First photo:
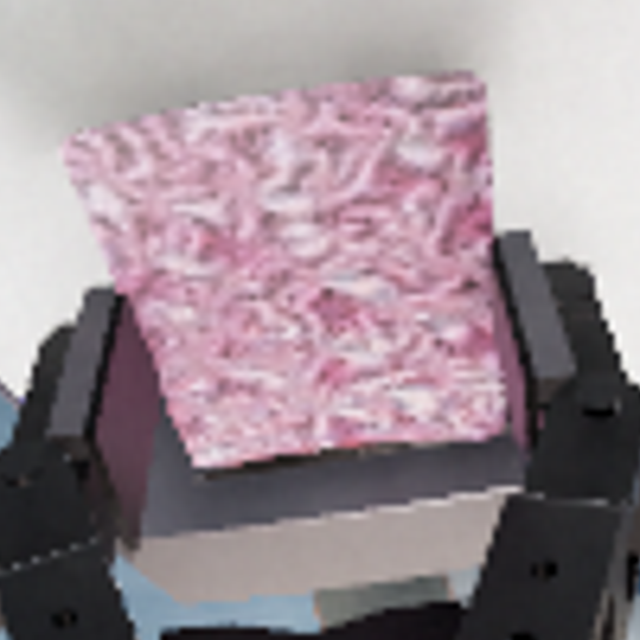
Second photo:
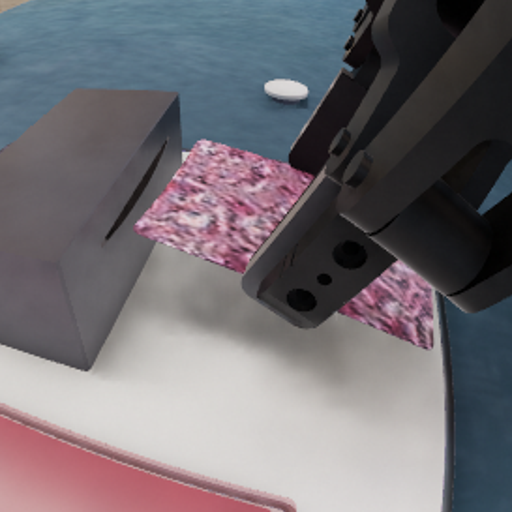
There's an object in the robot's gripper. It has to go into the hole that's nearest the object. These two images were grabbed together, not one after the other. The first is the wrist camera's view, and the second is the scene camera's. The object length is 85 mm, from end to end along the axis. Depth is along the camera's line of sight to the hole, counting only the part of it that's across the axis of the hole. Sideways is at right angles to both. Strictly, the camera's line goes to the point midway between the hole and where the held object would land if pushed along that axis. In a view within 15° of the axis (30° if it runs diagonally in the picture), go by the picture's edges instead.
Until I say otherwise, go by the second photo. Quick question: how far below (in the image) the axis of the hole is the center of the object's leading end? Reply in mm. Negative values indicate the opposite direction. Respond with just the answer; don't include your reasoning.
-3.0
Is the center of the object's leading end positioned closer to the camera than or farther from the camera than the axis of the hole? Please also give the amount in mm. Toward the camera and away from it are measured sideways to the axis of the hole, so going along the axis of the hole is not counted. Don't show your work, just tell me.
Closer, 4.0 mm
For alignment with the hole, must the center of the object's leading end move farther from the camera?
Yes
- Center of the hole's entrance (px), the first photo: (349, 447)
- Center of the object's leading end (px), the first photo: (348, 449)
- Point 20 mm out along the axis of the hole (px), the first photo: (325, 404)
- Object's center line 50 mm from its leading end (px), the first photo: (307, 276)
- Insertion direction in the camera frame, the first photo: [0.20, 0.59, 0.78]
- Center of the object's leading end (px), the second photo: (169, 180)
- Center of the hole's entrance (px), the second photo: (141, 187)
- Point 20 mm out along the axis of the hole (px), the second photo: (202, 195)
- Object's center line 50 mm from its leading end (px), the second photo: (328, 235)
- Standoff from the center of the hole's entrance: 9.9 mm
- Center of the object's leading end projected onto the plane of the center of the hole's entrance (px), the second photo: (138, 177)
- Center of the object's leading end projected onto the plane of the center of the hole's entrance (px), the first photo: (359, 469)
